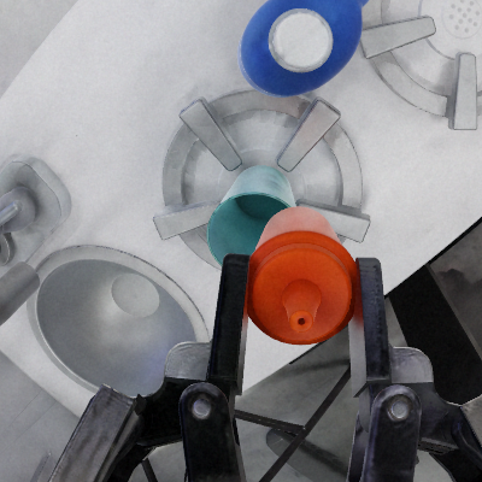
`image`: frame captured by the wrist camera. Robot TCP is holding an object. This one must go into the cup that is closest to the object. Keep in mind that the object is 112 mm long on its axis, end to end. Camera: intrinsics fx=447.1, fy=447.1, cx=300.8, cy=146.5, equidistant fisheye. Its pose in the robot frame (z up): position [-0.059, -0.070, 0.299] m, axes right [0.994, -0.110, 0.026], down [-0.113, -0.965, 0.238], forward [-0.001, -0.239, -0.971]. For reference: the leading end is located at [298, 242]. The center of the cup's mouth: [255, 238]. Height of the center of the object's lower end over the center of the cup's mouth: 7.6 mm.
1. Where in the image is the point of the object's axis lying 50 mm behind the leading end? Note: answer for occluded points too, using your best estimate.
[299, 264]

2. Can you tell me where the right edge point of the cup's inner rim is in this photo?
[302, 241]

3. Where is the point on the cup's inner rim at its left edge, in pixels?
[208, 234]

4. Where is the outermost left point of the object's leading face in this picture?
[261, 240]

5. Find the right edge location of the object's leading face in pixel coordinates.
[334, 244]

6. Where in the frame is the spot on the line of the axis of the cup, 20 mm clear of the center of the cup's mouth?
[252, 256]

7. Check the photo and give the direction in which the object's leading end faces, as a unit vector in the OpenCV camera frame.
[-0.02, 0.05, 1.00]

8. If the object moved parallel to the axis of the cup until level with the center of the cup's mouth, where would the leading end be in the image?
[298, 235]

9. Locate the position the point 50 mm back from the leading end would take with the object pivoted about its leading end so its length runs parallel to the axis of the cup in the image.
[300, 300]

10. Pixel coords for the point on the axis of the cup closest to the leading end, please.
[254, 244]

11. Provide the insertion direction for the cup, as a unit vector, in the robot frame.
[0.00, 0.00, -1.00]

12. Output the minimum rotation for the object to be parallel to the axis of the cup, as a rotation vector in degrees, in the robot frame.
[17, -1, 0]

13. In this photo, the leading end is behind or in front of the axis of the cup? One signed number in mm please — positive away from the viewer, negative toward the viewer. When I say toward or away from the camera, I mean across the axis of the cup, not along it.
-2.7

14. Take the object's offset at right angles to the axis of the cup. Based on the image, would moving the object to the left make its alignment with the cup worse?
No

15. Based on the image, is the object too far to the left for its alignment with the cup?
No

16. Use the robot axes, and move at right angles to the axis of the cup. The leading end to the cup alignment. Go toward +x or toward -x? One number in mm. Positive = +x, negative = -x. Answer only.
-21.2

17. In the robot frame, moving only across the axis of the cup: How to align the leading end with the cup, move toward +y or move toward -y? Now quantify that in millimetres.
+y, 1.2 mm

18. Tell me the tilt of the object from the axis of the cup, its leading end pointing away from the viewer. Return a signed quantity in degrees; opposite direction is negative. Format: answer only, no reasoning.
17

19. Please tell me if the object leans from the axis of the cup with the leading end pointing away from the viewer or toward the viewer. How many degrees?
away, 17°

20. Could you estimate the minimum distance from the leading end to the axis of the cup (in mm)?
21.2 mm
